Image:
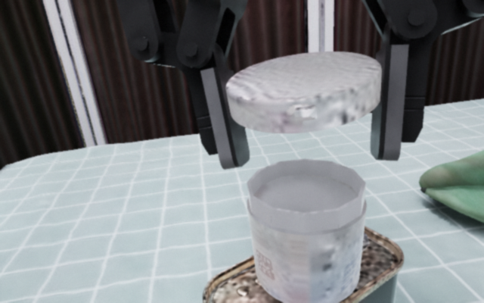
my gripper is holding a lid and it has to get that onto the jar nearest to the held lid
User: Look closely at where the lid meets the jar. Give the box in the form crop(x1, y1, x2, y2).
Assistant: crop(170, 10, 420, 260)
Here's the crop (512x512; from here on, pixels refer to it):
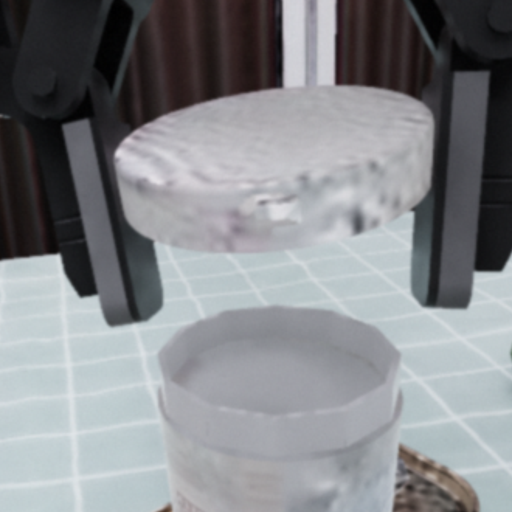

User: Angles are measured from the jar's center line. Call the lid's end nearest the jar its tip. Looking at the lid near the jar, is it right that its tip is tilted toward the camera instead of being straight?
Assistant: No

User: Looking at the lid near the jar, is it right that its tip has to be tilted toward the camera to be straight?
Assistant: Yes

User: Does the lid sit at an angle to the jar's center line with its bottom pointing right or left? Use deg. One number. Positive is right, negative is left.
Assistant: 4

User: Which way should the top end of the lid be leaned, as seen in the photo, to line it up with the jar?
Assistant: Right

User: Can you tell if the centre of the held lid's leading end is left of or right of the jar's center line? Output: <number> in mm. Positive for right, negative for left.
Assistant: -0.2

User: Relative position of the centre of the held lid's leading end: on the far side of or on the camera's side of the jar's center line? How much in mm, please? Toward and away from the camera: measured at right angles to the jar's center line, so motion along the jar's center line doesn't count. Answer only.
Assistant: Camera's side, 2.5 mm

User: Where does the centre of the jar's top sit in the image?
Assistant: (275, 353)

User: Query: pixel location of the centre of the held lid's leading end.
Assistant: (271, 185)

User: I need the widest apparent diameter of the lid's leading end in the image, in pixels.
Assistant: 309 px

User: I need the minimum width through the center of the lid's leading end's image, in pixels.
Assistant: 113 px

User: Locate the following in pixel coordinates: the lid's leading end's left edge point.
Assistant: (126, 201)

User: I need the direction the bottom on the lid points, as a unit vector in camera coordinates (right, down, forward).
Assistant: [0.17, 0.87, 0.47]

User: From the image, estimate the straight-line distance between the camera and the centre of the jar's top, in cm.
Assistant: 14.6 cm

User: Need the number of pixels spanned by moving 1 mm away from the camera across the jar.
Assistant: 2.3

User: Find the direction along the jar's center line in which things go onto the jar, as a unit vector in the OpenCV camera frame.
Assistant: [0.09, 0.92, 0.38]

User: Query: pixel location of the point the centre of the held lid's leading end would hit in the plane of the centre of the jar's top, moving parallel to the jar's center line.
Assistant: (274, 359)

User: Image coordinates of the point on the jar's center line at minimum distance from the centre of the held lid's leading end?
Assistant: (272, 182)
